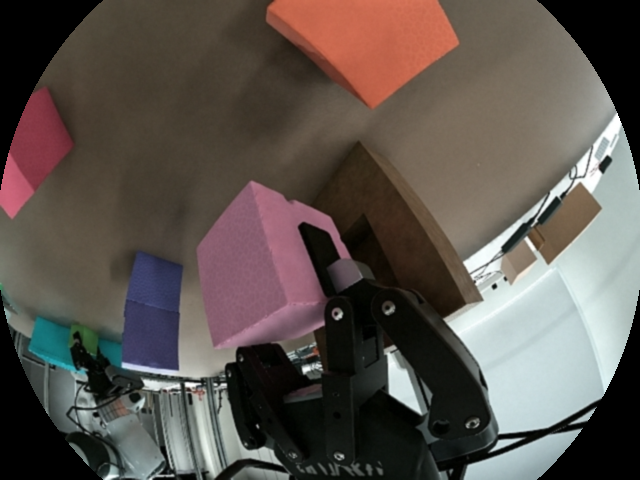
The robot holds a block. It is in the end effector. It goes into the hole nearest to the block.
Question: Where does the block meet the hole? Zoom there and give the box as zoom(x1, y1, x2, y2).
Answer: zoom(140, 100, 470, 430)
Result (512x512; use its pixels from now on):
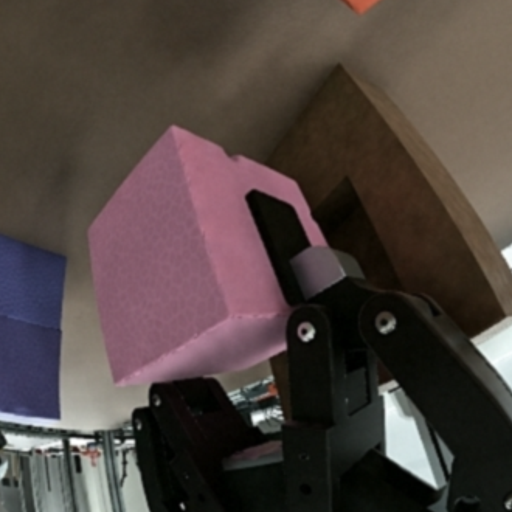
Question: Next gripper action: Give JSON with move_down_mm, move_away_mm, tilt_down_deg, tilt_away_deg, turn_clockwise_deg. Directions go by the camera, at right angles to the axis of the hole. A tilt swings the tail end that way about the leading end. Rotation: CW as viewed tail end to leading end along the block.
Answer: {"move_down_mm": -4.4, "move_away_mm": -11.8, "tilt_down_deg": -1, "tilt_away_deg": 19, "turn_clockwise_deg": -1}
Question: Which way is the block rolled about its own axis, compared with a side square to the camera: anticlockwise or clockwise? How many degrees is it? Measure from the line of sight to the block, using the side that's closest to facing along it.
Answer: anticlockwise, 32 degrees
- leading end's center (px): [270, 278]
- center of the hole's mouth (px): [327, 273]
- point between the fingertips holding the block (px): [207, 243]
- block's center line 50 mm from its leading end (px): [172, 269]
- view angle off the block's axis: 37 degrees
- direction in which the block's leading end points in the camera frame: [0.58, 0.18, 0.79]
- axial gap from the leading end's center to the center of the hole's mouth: 21 mm
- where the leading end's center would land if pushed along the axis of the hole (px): [308, 281]
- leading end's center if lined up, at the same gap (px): [288, 269]
